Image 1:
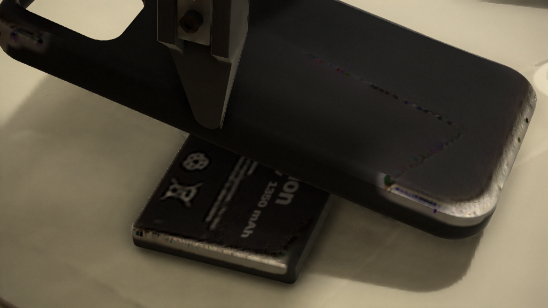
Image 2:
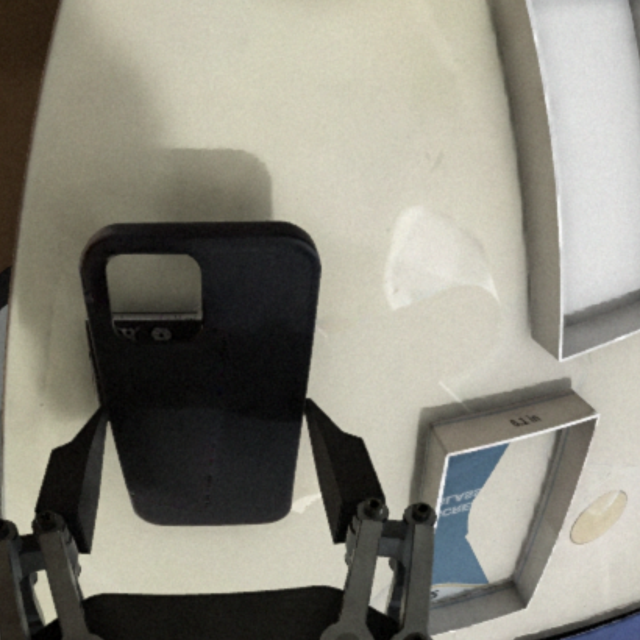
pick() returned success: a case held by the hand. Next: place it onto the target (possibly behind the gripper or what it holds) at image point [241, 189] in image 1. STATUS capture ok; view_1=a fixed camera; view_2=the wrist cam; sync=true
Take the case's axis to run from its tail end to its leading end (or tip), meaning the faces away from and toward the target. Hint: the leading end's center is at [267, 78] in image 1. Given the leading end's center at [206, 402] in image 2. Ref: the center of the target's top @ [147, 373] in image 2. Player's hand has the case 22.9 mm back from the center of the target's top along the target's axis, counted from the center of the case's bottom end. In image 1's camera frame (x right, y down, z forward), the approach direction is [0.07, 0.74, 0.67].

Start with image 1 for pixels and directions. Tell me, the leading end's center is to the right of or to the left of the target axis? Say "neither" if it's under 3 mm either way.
right

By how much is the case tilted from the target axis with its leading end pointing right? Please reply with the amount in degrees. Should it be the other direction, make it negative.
-15

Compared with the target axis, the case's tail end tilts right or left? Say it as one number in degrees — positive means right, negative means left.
15

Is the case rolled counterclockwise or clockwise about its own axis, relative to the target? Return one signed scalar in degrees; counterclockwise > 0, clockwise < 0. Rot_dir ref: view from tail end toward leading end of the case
0

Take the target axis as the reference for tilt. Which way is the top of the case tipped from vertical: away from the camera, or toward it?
toward

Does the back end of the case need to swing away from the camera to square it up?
Yes

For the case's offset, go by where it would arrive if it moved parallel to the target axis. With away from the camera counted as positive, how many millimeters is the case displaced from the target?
24.3 mm

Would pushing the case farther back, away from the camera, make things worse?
Yes
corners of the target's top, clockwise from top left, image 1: [195, 120], [350, 151], [293, 269], [126, 229]
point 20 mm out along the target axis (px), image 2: [139, 397]
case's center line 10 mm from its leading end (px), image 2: [206, 421]
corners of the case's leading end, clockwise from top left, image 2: [77, 224], [317, 215], [287, 502], [139, 507]
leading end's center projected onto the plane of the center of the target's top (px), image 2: [209, 374]
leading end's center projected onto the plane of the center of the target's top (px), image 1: [272, 133]

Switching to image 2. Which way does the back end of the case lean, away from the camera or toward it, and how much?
Away from the camera, 14 degrees.

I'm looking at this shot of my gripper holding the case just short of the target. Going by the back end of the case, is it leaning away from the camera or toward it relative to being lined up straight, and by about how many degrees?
Away from the camera, 14°
